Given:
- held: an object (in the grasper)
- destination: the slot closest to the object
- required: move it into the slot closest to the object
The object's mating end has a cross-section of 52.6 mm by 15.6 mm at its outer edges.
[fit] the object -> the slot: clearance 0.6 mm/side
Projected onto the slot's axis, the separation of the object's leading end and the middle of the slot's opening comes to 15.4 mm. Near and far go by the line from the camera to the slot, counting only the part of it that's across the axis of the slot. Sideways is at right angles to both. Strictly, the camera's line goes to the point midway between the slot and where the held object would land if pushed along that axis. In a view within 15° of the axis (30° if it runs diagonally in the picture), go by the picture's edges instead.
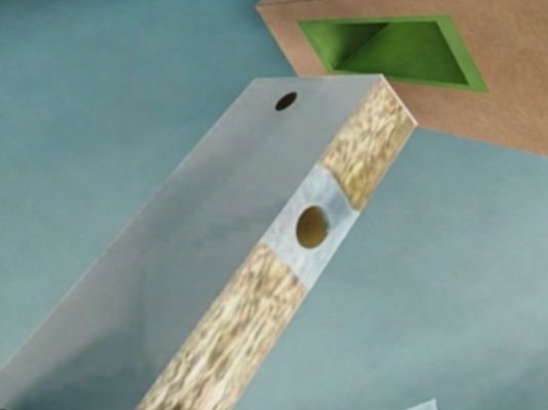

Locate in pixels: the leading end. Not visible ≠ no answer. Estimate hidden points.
[324, 98]
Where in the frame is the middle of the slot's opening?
[375, 50]
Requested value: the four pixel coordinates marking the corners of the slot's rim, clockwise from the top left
[306, 24], [436, 20], [470, 85], [333, 70]
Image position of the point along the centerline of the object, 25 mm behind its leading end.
[267, 171]
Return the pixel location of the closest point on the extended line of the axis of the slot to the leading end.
[332, 86]
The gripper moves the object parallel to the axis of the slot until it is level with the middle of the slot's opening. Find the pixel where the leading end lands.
[365, 63]
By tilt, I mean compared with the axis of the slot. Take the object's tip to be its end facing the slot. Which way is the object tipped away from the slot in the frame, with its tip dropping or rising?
rising
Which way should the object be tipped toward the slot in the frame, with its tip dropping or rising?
dropping
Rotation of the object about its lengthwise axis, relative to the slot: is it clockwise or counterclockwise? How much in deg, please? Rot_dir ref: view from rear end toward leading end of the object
clockwise, 0.4°
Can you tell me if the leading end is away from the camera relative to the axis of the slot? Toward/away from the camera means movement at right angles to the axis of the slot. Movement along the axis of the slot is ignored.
yes
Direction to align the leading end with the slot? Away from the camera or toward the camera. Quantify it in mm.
toward, 9 mm
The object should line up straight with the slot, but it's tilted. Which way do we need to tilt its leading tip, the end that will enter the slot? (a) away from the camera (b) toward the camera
b
